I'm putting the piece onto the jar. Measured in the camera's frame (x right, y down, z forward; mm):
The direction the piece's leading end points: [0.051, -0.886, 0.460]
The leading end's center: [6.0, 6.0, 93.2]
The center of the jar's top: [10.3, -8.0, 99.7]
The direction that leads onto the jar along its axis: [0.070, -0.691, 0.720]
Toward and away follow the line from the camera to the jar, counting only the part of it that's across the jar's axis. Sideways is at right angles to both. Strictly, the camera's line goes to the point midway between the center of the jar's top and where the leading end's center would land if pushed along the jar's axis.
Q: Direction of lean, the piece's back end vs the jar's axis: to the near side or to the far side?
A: Far side
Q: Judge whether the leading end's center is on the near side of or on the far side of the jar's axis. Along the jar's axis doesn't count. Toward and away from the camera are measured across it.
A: Far side
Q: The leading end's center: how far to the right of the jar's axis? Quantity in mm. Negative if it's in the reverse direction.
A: -4
